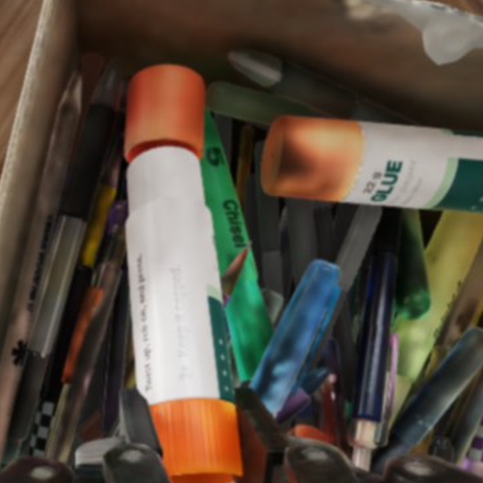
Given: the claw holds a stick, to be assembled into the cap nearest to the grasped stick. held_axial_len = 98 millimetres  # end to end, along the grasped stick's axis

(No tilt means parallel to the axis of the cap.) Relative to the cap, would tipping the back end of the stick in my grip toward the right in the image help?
No
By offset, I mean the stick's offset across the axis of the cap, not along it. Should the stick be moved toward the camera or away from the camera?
away from the camera
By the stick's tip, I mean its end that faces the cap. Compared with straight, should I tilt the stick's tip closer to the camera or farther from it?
Closer to the camera.
